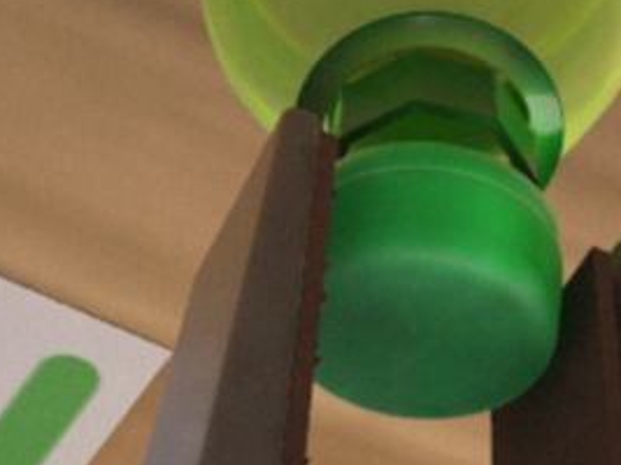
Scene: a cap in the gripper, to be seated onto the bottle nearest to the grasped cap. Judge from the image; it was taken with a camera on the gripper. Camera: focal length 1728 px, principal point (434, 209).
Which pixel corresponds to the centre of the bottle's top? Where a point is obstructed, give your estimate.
(428, 195)

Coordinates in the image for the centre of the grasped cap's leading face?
(427, 235)

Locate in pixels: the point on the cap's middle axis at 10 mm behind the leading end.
(420, 304)

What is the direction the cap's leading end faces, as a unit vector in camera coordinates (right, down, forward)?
[0.07, -0.72, 0.69]

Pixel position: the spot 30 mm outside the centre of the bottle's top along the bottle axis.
(429, 357)

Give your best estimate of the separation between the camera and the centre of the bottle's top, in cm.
19.4 cm

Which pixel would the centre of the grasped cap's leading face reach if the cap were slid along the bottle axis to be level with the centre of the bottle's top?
(427, 209)

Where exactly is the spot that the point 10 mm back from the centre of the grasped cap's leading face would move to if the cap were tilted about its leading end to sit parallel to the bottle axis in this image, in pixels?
(427, 287)

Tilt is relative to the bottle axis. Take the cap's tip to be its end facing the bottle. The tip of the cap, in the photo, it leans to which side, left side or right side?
right

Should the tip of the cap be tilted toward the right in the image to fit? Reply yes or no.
no

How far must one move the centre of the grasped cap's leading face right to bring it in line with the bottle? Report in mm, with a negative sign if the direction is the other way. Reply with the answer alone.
0.2

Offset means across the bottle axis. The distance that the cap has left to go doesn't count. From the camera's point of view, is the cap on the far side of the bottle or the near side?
The far side

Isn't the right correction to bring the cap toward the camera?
Yes

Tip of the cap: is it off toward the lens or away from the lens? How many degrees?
Toward the lens, 14°

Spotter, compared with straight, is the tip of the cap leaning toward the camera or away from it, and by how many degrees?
Toward the camera, 14°

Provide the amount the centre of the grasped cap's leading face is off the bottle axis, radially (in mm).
1.9

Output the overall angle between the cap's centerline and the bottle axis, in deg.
15
